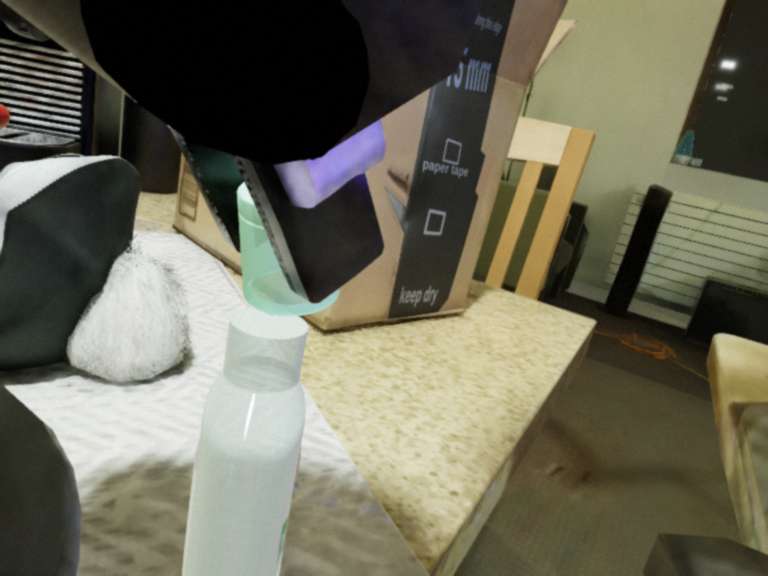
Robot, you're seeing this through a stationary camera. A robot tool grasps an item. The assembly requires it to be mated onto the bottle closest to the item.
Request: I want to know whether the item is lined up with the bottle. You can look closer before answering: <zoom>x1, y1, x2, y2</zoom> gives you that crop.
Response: <zoom>170, 200, 360, 390</zoom>
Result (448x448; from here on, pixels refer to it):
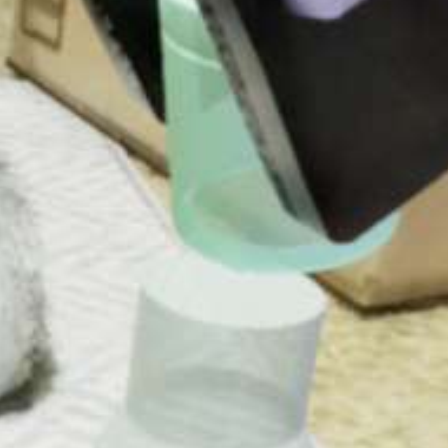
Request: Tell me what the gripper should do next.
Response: Swing the item's upper end 8 deg to the right and 12 deg further from the camera, pivoting on its bottom. Shift the item 4 mm to the left and 8 mm nearer to the camera. Then guide it straight on.
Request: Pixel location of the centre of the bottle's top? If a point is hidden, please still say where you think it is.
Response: x=235, y=288
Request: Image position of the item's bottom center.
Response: x=287, y=215
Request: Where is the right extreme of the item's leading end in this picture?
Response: x=399, y=217
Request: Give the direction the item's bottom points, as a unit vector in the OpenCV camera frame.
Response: [-0.07, 0.86, 0.50]
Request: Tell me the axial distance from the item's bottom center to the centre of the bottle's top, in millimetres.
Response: 5 mm
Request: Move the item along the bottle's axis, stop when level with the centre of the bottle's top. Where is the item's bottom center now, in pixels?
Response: x=279, y=264
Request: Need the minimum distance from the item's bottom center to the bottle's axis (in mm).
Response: 9 mm
